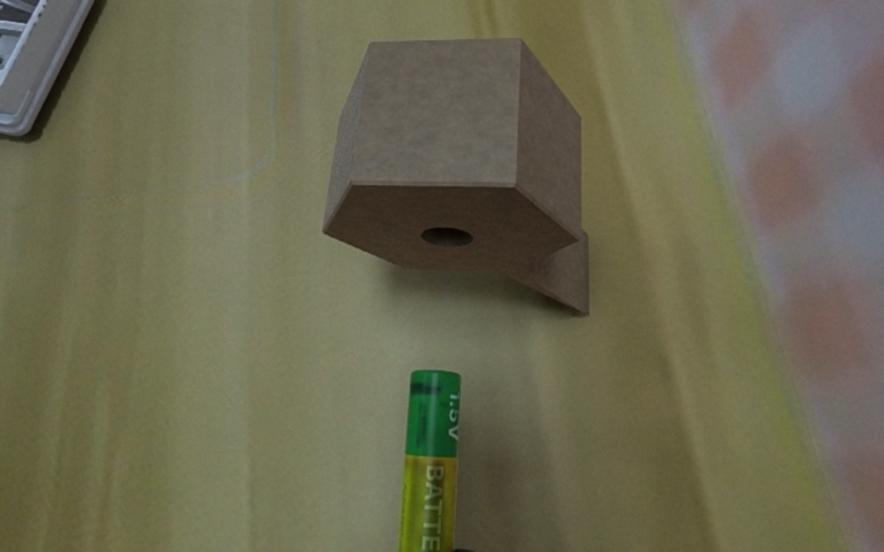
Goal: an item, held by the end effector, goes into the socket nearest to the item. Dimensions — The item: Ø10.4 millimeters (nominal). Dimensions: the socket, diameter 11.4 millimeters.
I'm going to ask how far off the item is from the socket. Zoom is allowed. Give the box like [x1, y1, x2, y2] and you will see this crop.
[200, 102, 650, 552]
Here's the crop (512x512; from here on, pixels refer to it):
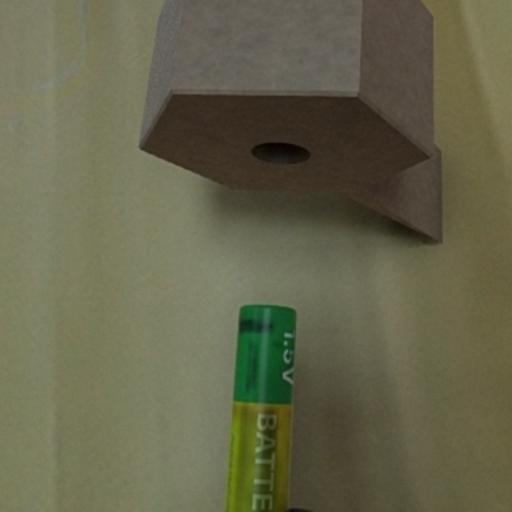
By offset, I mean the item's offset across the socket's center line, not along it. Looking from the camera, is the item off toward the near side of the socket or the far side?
Far side
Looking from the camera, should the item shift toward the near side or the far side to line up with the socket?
Near side
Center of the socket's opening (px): (280, 153)
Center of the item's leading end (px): (268, 307)
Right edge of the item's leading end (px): (297, 309)
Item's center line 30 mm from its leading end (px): (257, 492)
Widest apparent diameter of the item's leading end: 58 px
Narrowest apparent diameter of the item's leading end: 7 px
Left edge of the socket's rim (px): (250, 151)
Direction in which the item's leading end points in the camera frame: [0.05, -0.95, 0.30]
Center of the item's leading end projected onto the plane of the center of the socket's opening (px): (279, 158)
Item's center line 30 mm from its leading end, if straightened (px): (254, 491)
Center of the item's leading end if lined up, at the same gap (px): (268, 305)
